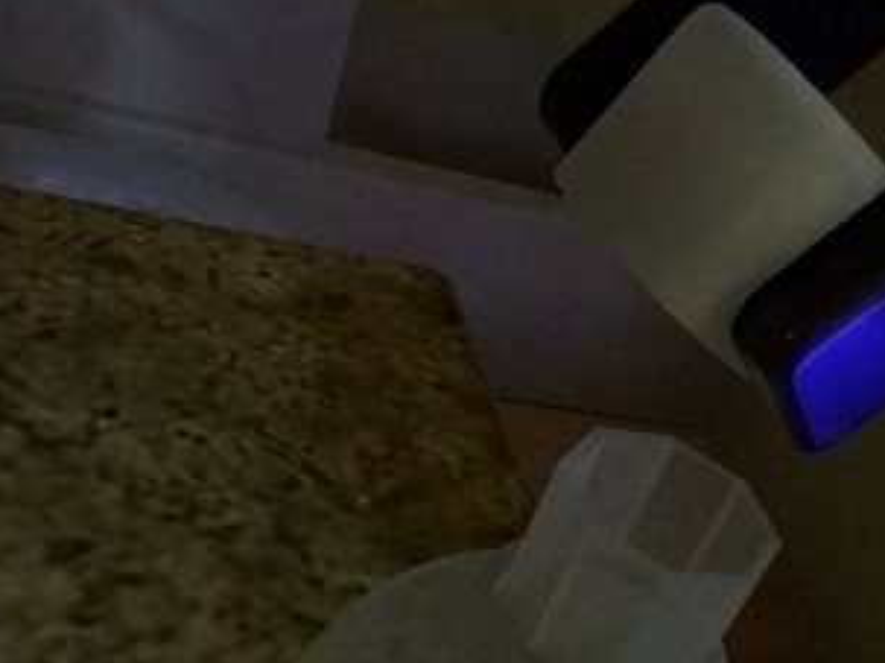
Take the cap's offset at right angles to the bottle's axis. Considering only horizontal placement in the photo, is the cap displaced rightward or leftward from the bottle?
It's displaced leftward.
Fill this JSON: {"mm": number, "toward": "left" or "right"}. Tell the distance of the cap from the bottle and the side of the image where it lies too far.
{"mm": 10, "toward": "left"}
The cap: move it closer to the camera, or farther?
Closer
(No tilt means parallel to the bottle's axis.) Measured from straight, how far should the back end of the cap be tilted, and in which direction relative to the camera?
18°, toward the camera
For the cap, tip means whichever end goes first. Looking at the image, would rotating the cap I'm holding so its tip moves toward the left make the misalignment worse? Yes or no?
Yes
